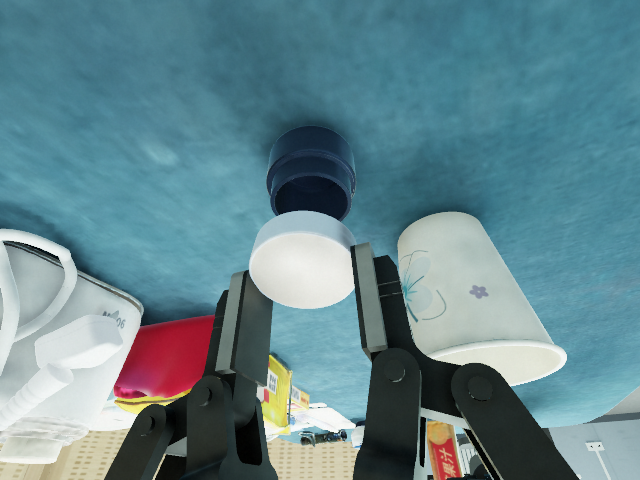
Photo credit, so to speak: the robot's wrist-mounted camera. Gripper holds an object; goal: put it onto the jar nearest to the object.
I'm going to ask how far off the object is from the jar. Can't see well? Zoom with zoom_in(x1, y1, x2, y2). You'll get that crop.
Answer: zoom_in(190, 160, 360, 330)
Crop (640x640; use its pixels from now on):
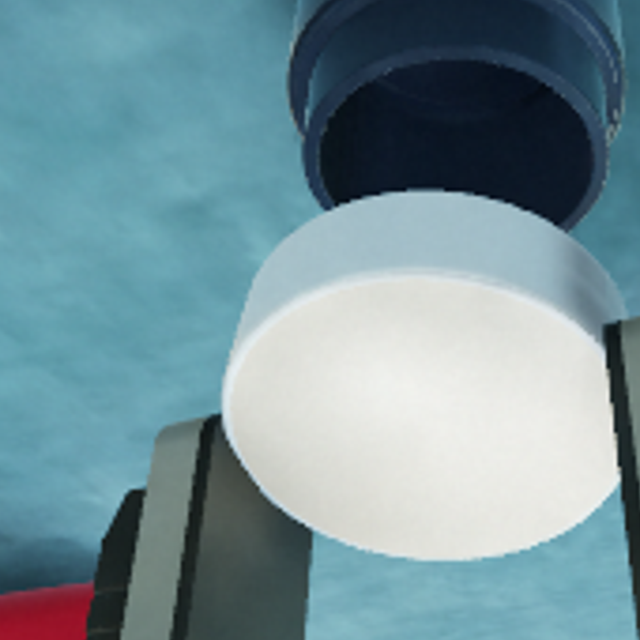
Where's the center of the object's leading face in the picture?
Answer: (437, 348)
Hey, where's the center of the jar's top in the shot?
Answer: (456, 167)
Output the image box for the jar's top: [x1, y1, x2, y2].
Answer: [302, 45, 611, 268]
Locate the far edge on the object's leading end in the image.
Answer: (434, 477)
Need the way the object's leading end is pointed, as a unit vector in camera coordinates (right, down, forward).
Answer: [0.04, -0.65, 0.76]
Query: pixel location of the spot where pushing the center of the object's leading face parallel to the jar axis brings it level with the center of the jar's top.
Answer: (441, 166)
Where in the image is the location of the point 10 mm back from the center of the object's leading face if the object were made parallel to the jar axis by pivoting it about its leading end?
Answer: (435, 429)
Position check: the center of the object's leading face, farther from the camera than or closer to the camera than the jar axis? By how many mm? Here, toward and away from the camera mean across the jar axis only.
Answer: 0 mm
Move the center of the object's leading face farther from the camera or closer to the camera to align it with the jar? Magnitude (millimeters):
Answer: 0 mm
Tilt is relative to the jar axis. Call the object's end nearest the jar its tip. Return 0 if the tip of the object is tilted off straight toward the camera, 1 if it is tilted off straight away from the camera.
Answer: 1
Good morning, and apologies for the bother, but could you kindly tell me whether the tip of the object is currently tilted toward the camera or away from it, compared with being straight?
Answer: Away
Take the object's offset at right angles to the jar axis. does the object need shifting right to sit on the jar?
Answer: yes
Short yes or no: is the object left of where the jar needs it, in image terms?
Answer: Yes
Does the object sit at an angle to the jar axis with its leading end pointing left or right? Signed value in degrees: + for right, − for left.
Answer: 3
